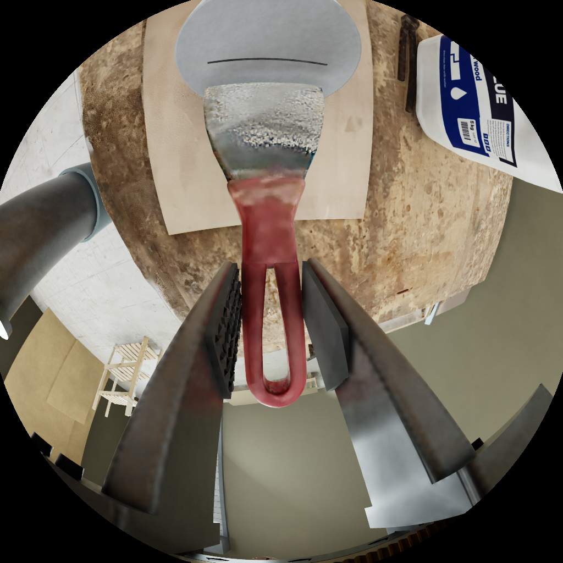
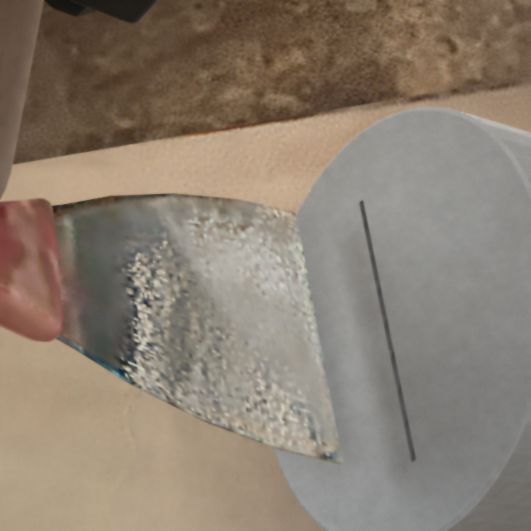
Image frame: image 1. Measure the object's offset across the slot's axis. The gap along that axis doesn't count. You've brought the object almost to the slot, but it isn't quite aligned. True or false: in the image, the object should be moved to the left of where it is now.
False
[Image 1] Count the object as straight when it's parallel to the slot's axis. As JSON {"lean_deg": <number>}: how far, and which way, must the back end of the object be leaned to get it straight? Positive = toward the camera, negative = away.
{"lean_deg": -4}
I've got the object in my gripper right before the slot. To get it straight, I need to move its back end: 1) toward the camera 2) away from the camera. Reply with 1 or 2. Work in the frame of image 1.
2
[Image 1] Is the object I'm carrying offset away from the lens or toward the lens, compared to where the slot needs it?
It's offset away from the lens.
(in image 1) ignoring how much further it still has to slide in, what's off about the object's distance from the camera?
it's too far
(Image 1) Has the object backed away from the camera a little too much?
Yes
